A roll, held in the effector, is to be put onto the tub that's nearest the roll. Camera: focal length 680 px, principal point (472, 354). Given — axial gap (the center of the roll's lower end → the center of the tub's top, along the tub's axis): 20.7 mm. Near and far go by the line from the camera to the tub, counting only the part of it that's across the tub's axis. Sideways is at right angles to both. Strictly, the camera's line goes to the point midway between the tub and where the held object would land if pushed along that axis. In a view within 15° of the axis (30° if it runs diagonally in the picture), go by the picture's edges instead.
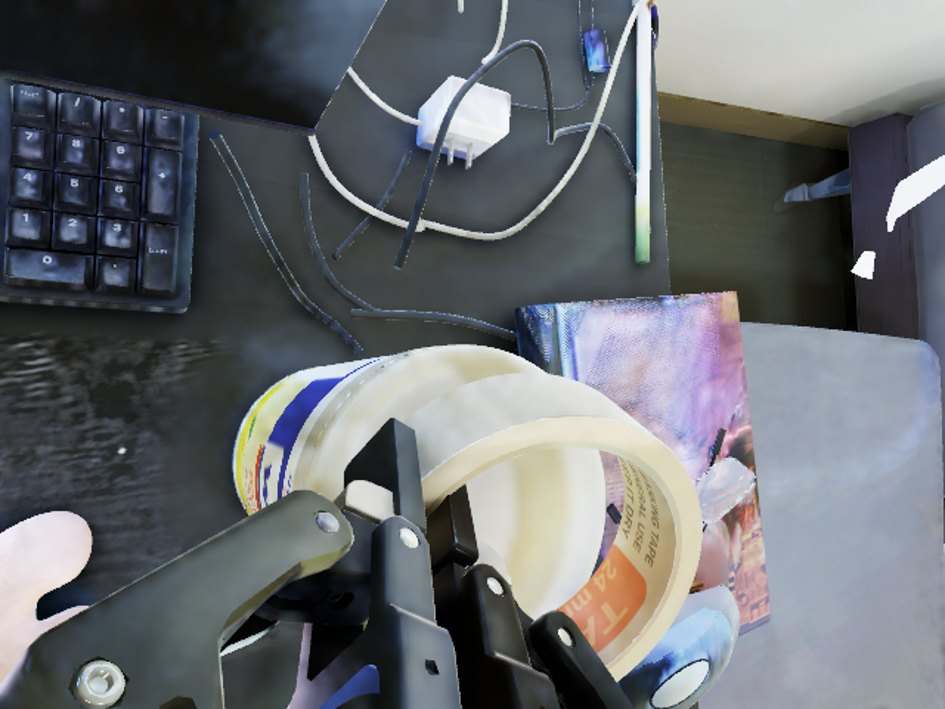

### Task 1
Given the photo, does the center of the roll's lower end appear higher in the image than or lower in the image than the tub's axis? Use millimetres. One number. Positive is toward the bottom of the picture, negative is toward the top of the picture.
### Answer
1.1

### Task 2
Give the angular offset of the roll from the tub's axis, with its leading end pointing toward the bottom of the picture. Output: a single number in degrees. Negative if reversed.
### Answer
-23

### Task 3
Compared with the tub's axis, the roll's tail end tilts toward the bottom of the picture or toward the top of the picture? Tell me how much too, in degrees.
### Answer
Down, 23 degrees
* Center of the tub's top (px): (473, 510)
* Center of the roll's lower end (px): (503, 525)
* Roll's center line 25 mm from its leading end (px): (535, 577)
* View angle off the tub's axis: 27 degrees
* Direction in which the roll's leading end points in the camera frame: [-0.29, -0.32, 0.90]
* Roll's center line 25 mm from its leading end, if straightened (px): (548, 541)
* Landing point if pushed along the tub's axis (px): (474, 514)
